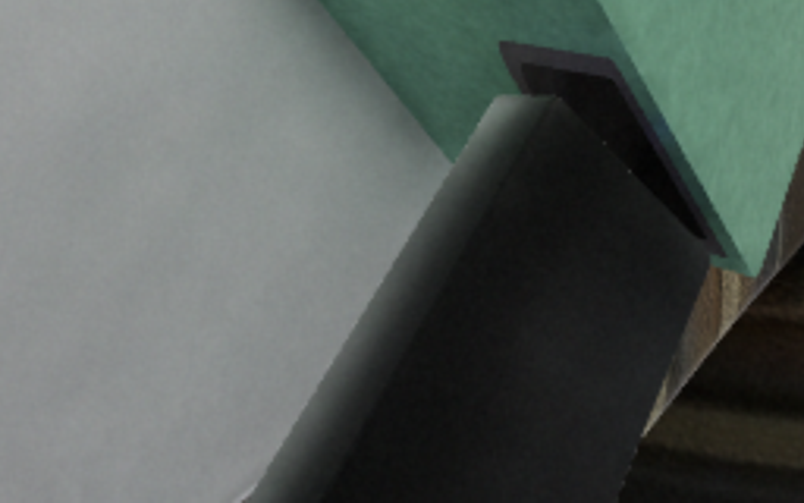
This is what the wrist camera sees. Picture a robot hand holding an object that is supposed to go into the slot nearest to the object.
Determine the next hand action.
Twist the object 16.5° clockwise, as seen from its back end. Then slide it straight in.
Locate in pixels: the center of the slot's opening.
(612, 154)
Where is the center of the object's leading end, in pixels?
(604, 173)
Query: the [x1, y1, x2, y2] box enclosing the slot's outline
[507, 59, 708, 241]
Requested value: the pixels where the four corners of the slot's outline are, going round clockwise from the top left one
(507, 59), (612, 78), (708, 241), (612, 214)
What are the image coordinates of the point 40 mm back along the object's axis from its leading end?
(457, 460)
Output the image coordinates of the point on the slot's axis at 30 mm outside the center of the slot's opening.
(516, 355)
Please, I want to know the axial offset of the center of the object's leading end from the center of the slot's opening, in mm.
3.2 mm
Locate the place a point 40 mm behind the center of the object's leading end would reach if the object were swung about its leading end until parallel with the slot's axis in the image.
(464, 464)
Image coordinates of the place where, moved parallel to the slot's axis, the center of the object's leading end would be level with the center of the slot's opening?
(613, 155)
